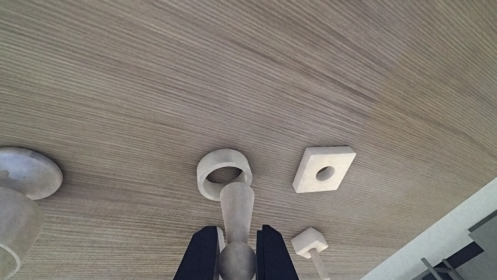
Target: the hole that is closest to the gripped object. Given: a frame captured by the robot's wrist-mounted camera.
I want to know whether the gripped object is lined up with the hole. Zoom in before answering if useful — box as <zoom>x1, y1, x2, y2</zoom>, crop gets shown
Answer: <zoom>140, 90, 330, 280</zoom>
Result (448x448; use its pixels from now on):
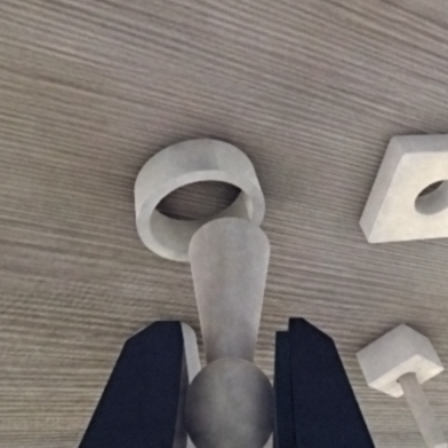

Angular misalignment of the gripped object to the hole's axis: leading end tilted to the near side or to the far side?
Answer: Far side

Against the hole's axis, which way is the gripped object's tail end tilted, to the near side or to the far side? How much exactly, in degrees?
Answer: 13° to the near side

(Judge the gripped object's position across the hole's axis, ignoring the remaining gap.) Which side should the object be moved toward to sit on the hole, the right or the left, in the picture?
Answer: left

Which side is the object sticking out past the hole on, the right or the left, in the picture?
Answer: right

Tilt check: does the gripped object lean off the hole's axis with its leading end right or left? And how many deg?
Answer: 9° right

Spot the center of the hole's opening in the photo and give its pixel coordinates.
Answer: [202, 219]

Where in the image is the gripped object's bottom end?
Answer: [229, 249]

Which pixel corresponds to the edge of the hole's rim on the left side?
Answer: [151, 232]

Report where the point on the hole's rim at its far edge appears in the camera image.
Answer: [210, 252]

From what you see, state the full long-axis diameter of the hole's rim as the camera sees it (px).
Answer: 104

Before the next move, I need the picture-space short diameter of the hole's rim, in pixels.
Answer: 70

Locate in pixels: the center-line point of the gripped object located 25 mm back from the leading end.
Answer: [229, 312]

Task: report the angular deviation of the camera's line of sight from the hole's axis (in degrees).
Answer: 47

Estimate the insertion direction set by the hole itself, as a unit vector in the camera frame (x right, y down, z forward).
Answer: [-0.22, -0.59, 0.78]

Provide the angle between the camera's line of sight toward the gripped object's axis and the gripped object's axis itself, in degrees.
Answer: 39

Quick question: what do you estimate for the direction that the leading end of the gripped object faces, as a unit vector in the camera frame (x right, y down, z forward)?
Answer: [-0.05, -0.43, 0.90]

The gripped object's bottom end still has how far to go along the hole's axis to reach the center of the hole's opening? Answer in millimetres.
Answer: 13.8 mm

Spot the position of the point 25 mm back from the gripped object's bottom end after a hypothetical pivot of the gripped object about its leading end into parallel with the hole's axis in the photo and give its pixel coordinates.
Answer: [247, 323]

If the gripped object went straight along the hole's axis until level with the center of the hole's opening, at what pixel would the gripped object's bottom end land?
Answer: [221, 216]
